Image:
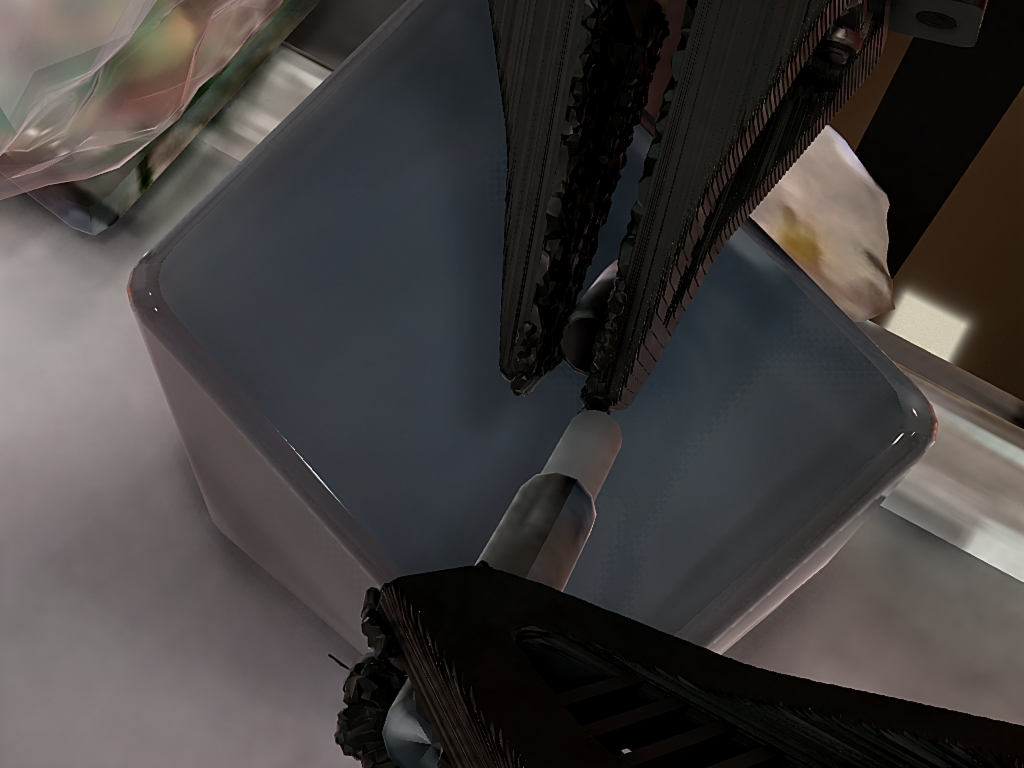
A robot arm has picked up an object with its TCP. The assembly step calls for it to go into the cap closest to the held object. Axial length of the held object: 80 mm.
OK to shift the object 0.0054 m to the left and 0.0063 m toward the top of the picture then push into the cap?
Not yet. Tilt the object's back end 4° to the left and 2° toward the bottom of the picture, pivoting on its leading end. Then make that move, and guide it straight in.

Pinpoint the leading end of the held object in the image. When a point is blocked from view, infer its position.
(594, 436)

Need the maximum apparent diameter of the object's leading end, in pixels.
57

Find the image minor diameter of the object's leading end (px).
51

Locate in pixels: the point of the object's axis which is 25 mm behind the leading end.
(555, 510)

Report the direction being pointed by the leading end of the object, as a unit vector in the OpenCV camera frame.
[0.24, -0.35, 0.91]

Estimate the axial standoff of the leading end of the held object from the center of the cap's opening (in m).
0.0177

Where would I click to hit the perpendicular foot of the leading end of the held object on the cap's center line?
(557, 390)

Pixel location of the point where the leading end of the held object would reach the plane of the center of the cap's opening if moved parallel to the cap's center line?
(625, 388)

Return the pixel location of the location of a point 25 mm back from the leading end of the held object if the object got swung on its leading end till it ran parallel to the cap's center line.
(543, 515)

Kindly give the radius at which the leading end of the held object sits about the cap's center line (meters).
0.0083

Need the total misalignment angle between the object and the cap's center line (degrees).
4
